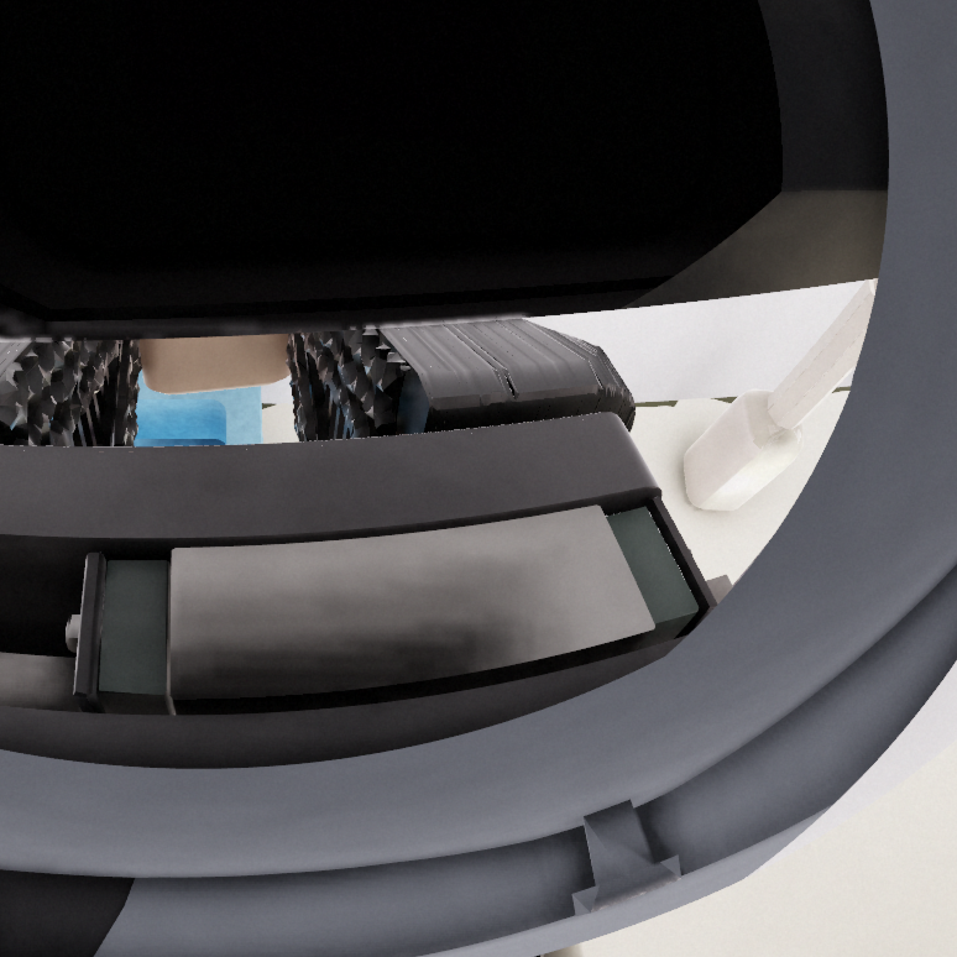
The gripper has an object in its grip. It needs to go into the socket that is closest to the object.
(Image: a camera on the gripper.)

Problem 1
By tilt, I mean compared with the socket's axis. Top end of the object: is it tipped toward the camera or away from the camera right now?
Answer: away
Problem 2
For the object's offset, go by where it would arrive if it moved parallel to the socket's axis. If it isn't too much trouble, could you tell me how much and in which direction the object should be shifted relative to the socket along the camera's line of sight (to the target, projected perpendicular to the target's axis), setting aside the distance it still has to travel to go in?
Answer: 1.0 mm toward the camera
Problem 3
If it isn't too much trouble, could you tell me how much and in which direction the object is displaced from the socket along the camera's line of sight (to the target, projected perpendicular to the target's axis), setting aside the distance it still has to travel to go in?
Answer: 1.0 mm away from the camera
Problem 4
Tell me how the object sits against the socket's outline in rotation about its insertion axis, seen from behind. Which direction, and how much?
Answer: Counterclockwise, 7 degrees
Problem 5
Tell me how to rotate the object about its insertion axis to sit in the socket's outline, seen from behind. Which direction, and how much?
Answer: Clockwise, 7 degrees
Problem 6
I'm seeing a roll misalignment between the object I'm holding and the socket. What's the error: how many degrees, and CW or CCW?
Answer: 7° CCW
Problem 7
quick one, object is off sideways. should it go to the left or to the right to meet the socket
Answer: to the left
